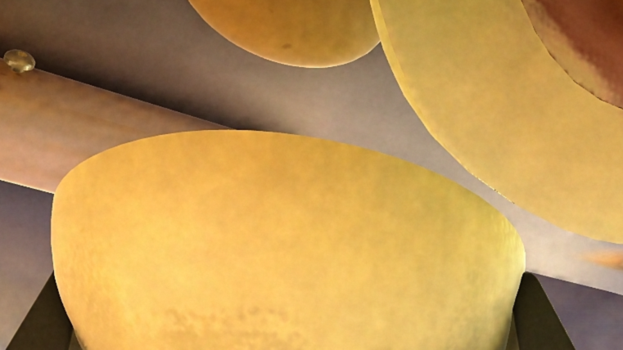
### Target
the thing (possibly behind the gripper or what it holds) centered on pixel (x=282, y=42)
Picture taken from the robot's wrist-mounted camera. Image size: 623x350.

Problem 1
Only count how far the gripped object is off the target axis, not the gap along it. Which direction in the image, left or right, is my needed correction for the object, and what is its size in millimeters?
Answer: Left, 5.0 mm
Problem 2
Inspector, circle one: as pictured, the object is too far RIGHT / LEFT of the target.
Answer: Right
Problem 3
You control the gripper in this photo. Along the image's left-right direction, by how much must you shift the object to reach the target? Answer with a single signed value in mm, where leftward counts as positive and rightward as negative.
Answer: +5.0 mm
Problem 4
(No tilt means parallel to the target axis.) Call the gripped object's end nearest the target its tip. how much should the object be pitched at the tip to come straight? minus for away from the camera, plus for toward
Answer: +3°
